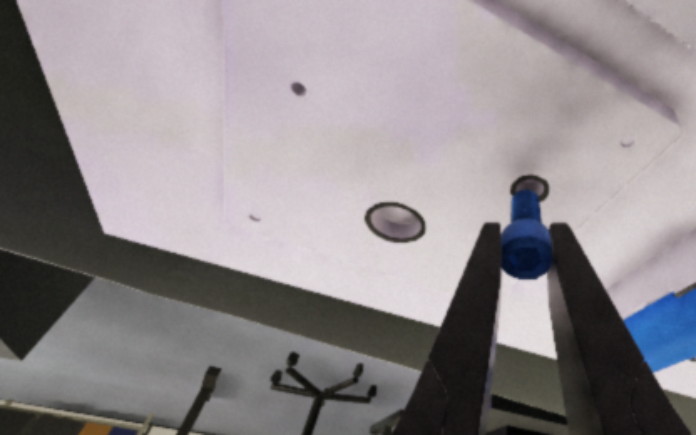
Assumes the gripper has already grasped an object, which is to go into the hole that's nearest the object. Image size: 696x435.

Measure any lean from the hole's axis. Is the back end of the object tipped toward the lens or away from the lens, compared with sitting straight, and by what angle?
Toward the lens, 16°

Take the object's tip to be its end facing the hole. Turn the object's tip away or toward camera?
toward

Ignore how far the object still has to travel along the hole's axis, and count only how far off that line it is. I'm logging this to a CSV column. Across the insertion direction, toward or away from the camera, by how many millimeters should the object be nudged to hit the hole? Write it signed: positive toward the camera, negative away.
-3.8

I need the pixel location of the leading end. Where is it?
(525, 201)

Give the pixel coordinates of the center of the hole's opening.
(529, 190)

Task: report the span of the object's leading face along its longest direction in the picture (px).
28 px

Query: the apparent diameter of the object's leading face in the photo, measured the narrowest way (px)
24 px

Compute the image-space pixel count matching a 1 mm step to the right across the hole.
3.2

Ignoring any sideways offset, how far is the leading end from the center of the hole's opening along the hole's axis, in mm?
8.7 mm

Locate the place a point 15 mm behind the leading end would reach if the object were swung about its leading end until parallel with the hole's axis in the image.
(525, 241)

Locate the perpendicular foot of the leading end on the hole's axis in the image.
(530, 210)

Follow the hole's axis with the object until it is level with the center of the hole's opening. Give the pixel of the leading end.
(524, 181)
